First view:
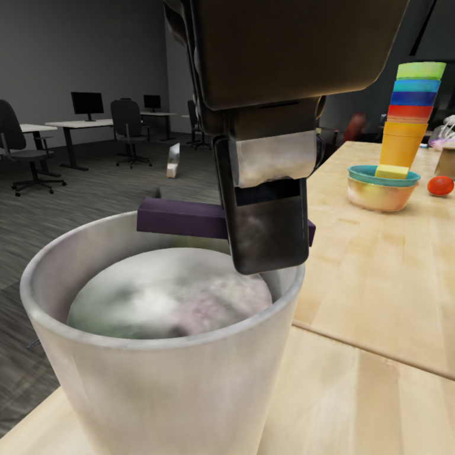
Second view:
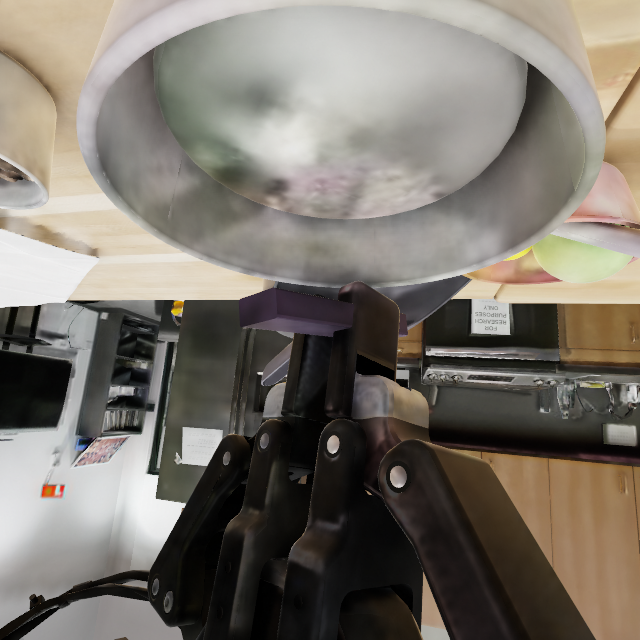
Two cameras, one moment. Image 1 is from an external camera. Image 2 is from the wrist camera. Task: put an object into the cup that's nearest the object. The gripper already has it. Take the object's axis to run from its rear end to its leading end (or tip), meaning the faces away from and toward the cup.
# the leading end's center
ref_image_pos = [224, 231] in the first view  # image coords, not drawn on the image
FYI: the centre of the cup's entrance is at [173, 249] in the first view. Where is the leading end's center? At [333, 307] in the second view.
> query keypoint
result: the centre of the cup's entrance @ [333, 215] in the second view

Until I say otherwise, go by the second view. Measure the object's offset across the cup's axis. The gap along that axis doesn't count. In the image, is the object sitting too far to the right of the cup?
Yes
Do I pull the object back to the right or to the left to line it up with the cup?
left
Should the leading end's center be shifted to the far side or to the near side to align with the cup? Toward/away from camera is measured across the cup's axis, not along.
near side
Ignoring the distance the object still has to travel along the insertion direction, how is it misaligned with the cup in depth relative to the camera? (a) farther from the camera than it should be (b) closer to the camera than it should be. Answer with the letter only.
a
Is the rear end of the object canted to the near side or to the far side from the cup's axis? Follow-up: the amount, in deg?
far side, 1°
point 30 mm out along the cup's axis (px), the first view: [169, 174]
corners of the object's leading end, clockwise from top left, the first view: [145, 217], [297, 231], [311, 247], [135, 232]
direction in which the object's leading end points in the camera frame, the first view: [-0.12, 0.94, 0.33]
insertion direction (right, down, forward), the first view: [-0.03, 0.91, 0.41]
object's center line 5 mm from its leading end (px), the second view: [334, 324]
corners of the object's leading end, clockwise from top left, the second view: [238, 299], [275, 285], [406, 313], [369, 320]
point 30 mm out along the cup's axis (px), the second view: [325, 346]
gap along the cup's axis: 15.1 mm
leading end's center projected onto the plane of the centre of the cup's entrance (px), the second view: [336, 256]
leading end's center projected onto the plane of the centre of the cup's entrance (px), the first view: [223, 271]
